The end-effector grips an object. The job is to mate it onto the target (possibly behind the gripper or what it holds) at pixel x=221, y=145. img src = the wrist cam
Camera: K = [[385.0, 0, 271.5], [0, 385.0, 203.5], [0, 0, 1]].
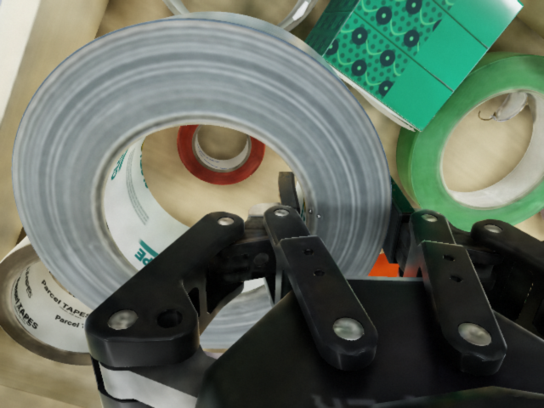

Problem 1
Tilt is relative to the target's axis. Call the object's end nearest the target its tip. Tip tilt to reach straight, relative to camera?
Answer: 3° away from the camera.
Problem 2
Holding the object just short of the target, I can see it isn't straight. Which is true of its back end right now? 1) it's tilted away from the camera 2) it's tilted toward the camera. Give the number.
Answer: 1
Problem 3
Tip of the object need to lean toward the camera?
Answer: No
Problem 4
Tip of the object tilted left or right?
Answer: Right
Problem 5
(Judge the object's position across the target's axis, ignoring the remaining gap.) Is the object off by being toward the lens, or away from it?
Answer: Toward the lens, 3.9 mm.
